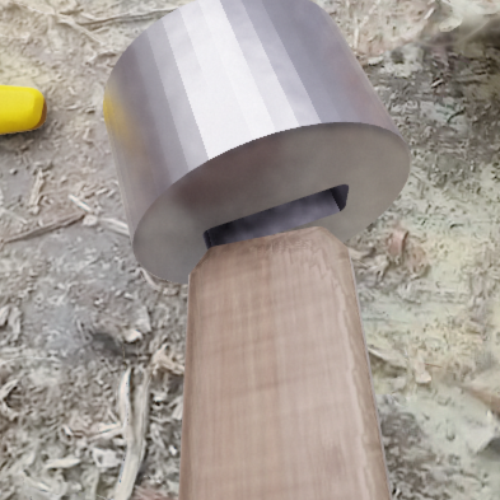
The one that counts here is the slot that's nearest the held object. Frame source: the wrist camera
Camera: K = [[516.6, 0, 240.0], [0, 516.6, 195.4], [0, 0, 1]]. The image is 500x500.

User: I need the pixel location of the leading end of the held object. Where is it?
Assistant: [268, 248]

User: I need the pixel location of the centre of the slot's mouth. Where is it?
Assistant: [276, 220]

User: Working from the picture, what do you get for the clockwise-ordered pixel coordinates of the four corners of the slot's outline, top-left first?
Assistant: [199, 231], [349, 181], [345, 210], [210, 255]

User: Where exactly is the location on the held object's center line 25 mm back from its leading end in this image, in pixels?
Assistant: [273, 326]

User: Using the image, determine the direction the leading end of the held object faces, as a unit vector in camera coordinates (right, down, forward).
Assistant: [-0.02, -0.79, 0.61]

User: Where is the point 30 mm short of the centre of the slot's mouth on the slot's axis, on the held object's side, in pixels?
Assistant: [309, 304]

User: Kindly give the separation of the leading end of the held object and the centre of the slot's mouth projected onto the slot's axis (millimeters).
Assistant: 11.8

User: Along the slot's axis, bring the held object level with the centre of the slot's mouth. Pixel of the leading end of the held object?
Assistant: [256, 215]

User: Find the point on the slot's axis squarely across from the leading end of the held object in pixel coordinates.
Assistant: [289, 251]

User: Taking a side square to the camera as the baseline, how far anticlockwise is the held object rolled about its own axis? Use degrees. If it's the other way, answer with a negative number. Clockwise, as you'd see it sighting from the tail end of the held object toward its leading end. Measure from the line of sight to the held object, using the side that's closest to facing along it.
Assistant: +14.8

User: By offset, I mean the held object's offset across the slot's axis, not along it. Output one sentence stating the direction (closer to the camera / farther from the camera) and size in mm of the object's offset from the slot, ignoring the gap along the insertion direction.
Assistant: The object is 8.2 mm closer to the camera.

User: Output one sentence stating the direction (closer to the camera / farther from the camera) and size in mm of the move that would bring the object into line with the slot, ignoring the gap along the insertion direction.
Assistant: Move it 8.2 mm farther from the camera.

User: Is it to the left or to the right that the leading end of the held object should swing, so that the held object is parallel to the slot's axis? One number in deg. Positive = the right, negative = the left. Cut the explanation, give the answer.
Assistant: -14.1

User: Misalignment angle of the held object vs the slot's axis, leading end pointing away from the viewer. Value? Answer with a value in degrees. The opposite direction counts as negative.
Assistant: +10.1

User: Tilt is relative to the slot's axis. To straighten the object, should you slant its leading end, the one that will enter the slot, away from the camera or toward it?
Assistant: toward

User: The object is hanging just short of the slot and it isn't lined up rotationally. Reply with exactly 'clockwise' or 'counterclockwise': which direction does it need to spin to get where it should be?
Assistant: clockwise

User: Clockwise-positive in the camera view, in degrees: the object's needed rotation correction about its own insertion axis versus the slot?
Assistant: 10.9°
